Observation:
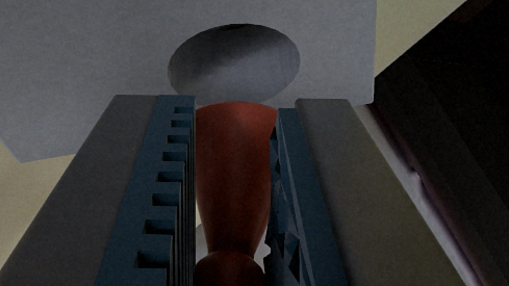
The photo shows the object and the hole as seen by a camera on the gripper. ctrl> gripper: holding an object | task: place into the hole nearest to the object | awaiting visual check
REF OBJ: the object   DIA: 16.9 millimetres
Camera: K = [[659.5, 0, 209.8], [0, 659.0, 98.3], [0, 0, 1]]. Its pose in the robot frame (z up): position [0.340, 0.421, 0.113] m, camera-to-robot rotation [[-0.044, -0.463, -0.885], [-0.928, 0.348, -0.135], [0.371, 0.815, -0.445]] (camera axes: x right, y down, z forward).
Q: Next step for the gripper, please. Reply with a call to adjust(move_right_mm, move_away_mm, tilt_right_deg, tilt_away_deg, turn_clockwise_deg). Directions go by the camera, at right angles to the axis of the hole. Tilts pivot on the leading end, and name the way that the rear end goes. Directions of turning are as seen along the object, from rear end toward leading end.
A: adjust(0.1, -1.6, 11, -2, 0)
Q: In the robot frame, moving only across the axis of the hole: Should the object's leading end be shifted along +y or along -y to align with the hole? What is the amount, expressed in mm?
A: 0.1 mm -y
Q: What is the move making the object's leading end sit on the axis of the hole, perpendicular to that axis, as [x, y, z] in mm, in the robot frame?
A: [1.6, -0.1, -0.2]
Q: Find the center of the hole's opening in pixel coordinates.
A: (234, 69)
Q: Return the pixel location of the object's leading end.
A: (241, 133)
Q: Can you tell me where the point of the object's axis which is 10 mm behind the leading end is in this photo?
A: (235, 202)
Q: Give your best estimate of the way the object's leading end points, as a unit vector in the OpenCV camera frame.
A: [0.11, -0.83, 0.55]
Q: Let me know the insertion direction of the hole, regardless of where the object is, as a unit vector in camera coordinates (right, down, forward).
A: [-0.08, -0.80, 0.59]
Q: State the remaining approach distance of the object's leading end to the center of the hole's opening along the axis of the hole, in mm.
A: 9.8 mm
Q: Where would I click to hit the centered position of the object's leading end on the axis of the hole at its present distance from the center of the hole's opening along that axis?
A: (241, 127)
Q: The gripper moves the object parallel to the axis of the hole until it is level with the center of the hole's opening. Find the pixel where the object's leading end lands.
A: (234, 76)
